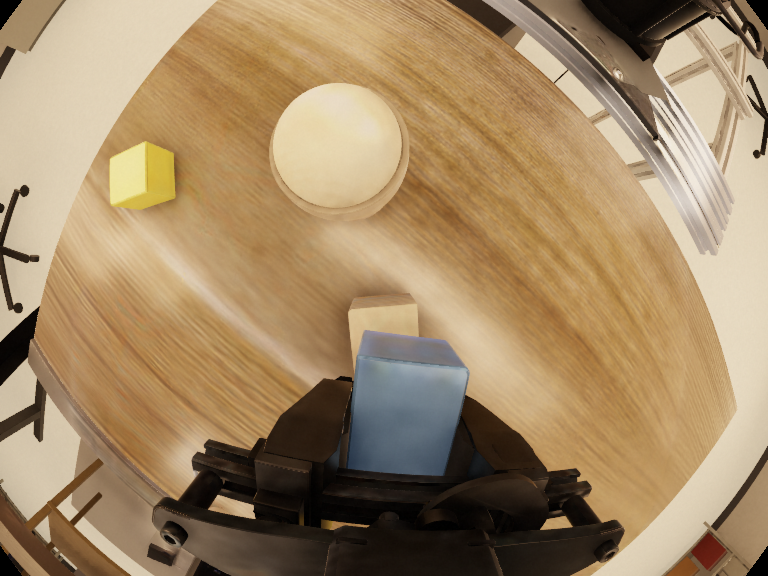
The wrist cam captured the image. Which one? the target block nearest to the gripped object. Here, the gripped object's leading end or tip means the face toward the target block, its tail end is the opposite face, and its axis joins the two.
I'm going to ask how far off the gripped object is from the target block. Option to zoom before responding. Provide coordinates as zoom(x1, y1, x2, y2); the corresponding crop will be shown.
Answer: zoom(280, 210, 550, 480)
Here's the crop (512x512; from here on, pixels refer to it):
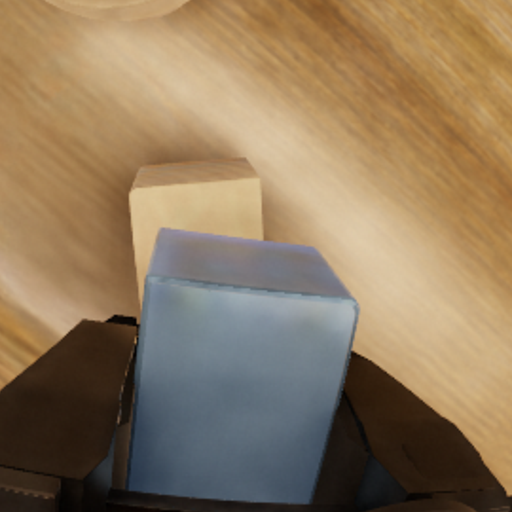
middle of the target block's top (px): (203, 309)
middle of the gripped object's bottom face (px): (218, 383)
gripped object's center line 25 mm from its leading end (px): (223, 455)
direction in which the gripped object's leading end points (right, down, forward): [0.00, -0.09, 1.00]
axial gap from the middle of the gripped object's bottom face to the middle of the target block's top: 26 mm
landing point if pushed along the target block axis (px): (212, 328)
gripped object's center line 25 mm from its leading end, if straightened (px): (226, 459)
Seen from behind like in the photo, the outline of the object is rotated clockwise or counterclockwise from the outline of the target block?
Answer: clockwise
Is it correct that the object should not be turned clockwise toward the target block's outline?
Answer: Yes
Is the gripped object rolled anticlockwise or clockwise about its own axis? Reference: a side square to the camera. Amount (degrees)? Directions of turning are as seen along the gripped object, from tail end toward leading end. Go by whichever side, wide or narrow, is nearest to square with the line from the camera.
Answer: clockwise, 11.7 deg
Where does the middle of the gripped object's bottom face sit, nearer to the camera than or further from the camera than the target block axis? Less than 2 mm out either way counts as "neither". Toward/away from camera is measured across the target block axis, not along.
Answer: further
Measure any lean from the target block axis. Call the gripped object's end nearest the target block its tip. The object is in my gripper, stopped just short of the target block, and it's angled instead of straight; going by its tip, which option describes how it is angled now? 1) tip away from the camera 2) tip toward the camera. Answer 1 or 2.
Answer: 1
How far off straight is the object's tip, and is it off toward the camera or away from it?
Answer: 2.3°, away from the camera
